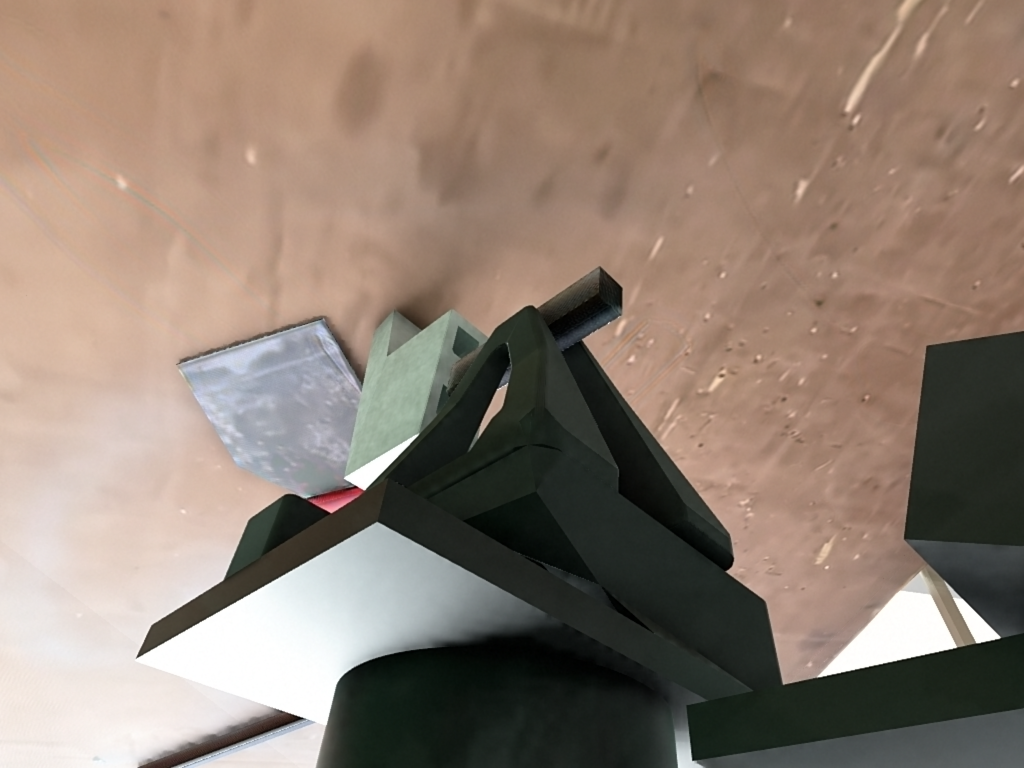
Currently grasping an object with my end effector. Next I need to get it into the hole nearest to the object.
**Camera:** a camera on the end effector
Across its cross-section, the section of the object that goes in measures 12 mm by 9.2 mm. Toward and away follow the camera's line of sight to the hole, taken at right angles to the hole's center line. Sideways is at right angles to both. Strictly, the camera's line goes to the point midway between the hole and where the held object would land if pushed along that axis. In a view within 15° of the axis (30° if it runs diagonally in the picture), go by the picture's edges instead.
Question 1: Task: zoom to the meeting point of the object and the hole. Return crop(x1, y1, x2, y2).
crop(360, 330, 490, 460)
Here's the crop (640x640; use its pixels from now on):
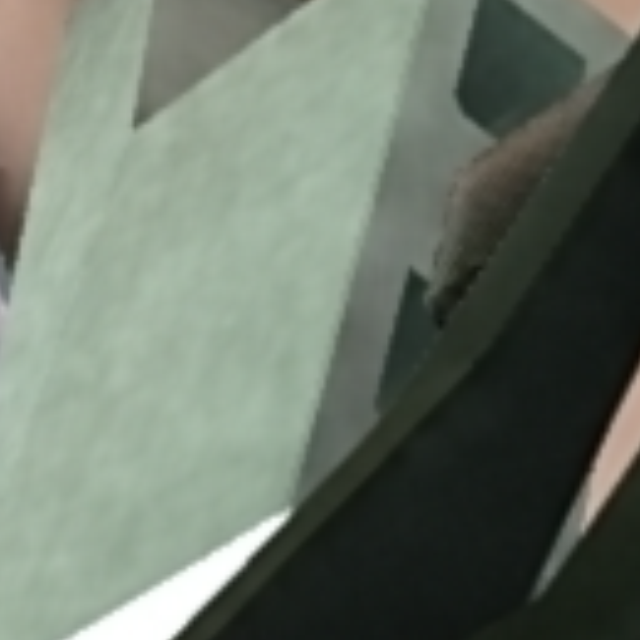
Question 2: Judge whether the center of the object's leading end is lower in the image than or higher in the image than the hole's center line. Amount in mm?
3.9 mm higher
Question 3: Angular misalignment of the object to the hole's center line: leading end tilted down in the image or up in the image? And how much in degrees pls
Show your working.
Leading end at (495, 281)
10 mm back along its center line: (606, 213)
If it were straight, that would be at (606, 211)
The difference has a component of 1.4 px down in the image
At about 16.95 px/mm, that's 1.4 / 16.95 = 0.1 mm
Its rear end leans asin(0.1 / 10) = 1° that way, so its leading end points up in the image
=> 1 degree up
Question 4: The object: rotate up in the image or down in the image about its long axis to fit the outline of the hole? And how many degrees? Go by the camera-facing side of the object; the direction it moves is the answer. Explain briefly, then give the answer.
Across its leading end, its midline runs from (438, 240) to (550, 320)
Matched to the hole, that would run from (438, 239) to (550, 321)
So it's rolled about 1° down in the image
=> 1 degree up
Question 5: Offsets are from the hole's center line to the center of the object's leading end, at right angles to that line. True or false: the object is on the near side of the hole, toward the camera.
True
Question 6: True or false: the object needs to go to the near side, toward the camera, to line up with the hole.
False
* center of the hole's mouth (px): (449, 382)
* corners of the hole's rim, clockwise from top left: (409, 266), (523, 348), (490, 501), (369, 418)
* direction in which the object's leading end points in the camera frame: [-0.70, 0.40, 0.59]
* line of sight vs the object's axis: 50 degrees
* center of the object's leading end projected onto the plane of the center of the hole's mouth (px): (381, 352)
